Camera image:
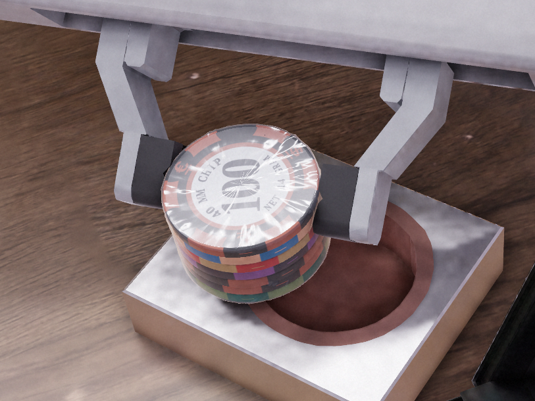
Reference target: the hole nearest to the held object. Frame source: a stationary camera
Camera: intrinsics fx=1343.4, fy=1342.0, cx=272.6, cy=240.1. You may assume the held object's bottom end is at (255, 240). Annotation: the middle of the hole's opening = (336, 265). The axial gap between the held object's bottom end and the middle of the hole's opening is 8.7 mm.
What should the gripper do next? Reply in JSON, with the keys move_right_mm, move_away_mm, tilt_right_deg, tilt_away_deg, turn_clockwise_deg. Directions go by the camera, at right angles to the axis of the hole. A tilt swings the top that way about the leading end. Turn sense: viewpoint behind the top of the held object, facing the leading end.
{"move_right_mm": 20.4, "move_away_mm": -5.8, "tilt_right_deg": 2, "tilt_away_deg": 3, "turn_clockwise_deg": 0}
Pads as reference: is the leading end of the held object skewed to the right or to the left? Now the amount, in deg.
0 degrees
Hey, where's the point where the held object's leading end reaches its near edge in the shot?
(264, 304)
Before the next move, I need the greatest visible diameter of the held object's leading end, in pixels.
154
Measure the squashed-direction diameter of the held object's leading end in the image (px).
123
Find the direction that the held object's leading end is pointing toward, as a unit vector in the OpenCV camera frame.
[0.14, 0.58, 0.80]
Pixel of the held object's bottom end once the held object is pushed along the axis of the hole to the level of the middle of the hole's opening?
(259, 260)
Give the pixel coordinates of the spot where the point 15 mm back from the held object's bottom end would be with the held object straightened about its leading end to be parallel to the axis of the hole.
(248, 204)
